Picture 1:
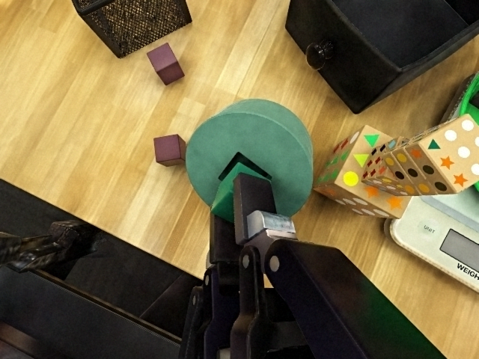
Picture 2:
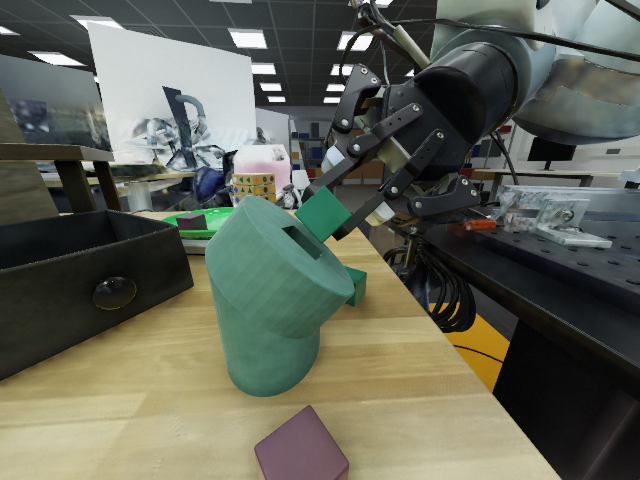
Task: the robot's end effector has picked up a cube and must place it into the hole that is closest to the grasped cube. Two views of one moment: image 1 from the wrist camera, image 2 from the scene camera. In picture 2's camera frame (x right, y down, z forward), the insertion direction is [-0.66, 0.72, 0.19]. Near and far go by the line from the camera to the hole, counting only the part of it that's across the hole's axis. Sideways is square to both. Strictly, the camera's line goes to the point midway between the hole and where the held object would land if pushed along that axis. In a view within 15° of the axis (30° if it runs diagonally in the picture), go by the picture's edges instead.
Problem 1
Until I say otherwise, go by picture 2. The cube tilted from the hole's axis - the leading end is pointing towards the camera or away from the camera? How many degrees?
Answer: Towards, 11 deg

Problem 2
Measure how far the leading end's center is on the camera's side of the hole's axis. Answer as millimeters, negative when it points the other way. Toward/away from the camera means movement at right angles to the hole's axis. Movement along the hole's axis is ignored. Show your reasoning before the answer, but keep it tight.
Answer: Picture 2: leading end at (308, 230), hole at (304, 241)
Picture 1: leading end at (244, 182), hole at (243, 177)
Let g be the gap along the axis, d the offset away from picture 2's camera, and s the offset to the right in picture 2
s ≈ -2.9 mm
In picture 2 it looks 7.6 mm out along the axis: 0.97 g + 0.24 d = 7.6
In picture 1 it looks 2.0 mm across the axis (right is positive): 0.99 d - 0.1 s = 2.0
Solving: g = 7.4 mm, d = 1.7 mm
Answer: -1.7

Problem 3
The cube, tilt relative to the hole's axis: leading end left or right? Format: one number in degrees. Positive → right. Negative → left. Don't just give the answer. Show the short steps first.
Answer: Leading end at (308, 230)
20 mm back along its center line: (330, 209)
If it were straight, that would be at (328, 207)
The difference has a component of 3.1 px right
At about 1.55 px/mm, that's 3.1 / 1.55 = 2.0 mm
Its rear end leans asin(2.0 / 20) = 6° that way, so its leading end points left
Answer: -6

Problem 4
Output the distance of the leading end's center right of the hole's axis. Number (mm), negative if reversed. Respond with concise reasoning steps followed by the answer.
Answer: Leading end at (308, 230), hole at (304, 241)
Gap along the axis ≈ 7.4 mm
Pushed straight in, it lands at (301, 238)
Its miss has a component of 4.4 px left
Scale that way ≈ 1.52 px/mm
Offset = 4.4 / 1.52 = 2.9 mm
Answer: -2.9

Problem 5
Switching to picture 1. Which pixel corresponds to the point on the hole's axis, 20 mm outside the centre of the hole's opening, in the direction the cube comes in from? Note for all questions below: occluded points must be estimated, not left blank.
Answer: (234, 194)

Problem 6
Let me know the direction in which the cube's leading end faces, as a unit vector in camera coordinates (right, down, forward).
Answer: [0.17, -0.68, 0.71]

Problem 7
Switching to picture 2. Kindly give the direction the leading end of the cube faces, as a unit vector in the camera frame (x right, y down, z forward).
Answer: [-0.74, 0.67, -0.01]

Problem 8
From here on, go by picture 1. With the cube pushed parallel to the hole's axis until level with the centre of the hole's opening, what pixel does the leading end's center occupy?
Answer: (247, 176)
